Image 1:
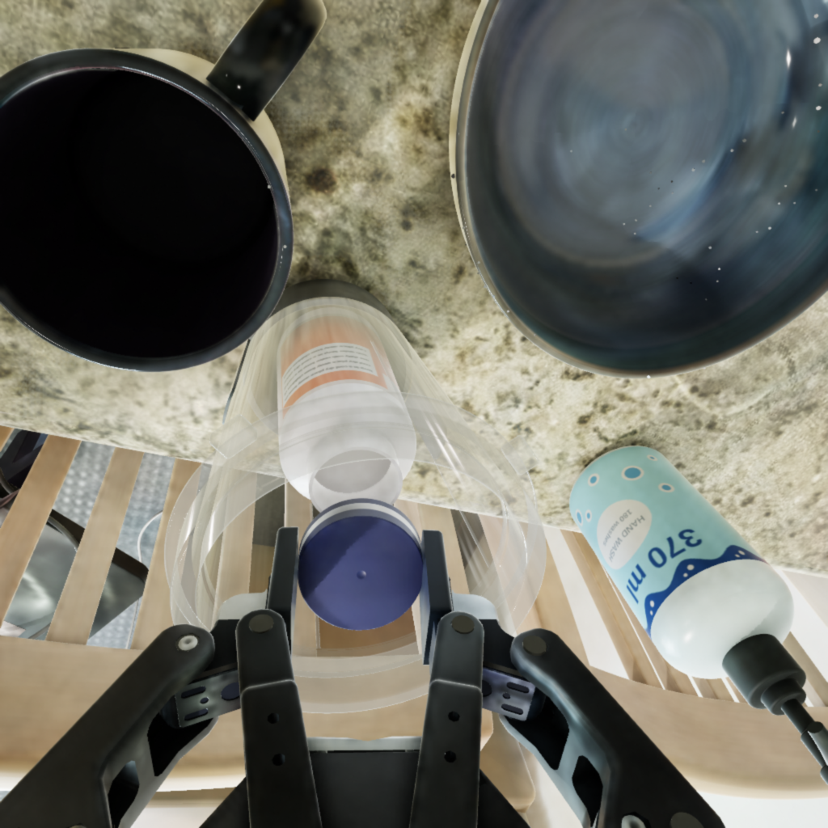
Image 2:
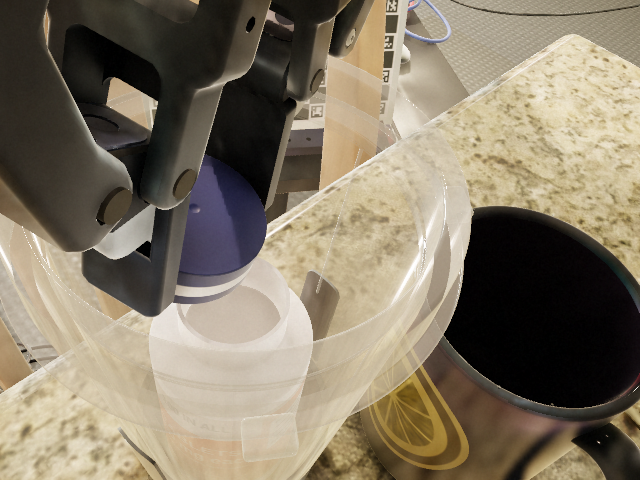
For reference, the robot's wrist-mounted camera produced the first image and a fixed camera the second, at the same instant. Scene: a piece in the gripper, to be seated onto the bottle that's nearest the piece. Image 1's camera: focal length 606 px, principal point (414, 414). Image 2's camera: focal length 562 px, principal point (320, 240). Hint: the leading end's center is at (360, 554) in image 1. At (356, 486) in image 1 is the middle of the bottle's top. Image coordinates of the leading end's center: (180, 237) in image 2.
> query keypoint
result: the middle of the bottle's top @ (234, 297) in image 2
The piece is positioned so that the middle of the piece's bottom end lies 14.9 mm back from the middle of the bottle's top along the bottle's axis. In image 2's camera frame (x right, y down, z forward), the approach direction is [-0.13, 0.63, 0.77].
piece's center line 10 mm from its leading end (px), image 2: (190, 216)
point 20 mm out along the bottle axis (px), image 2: (235, 253)
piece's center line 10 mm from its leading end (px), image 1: (361, 569)
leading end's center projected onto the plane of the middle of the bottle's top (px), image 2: (183, 270)
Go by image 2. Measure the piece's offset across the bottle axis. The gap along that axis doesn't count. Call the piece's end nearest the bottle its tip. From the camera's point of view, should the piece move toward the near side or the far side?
Toward the near side.
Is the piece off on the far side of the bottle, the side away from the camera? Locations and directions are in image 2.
Yes
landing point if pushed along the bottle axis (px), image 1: (355, 525)
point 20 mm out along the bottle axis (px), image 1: (364, 525)
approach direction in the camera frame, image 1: [-0.20, -0.51, 0.84]
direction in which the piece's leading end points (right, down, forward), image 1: [-0.10, -0.23, 0.97]
